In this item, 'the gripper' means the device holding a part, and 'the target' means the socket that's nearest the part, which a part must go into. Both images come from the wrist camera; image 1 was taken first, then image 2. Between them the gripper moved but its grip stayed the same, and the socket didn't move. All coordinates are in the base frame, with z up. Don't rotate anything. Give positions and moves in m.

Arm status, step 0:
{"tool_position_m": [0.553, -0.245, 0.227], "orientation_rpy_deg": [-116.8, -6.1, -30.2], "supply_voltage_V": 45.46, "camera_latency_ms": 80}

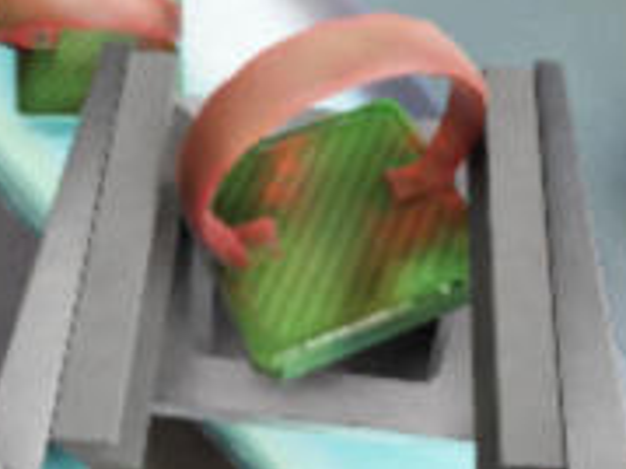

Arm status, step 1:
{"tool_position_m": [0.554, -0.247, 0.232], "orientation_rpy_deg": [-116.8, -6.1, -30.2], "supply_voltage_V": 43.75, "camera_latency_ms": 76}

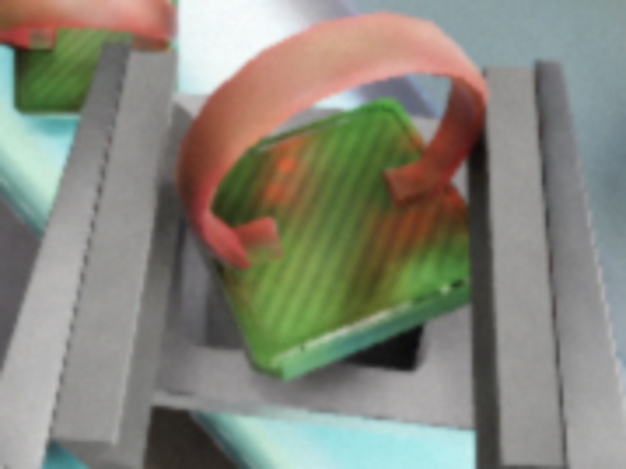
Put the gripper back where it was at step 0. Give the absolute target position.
[0.553, -0.245, 0.227]
